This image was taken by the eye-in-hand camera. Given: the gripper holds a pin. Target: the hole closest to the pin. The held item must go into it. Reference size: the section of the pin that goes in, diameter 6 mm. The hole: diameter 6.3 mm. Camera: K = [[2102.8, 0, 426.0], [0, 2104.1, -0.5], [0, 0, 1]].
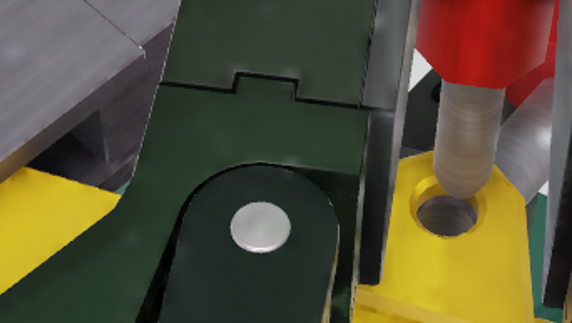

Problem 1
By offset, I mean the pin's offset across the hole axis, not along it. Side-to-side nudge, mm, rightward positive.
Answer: -1.0 mm
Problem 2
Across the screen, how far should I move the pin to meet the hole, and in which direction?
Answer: 1.0 mm to the left
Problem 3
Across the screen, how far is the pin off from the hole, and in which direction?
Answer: 1.0 mm to the right
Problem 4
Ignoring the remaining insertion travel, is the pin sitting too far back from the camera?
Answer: Yes.
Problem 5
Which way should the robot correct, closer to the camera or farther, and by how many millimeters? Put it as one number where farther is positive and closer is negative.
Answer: -1.9 mm
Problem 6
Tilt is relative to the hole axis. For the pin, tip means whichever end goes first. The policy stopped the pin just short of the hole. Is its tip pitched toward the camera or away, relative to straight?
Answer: Its tip is pitched away from the camera.
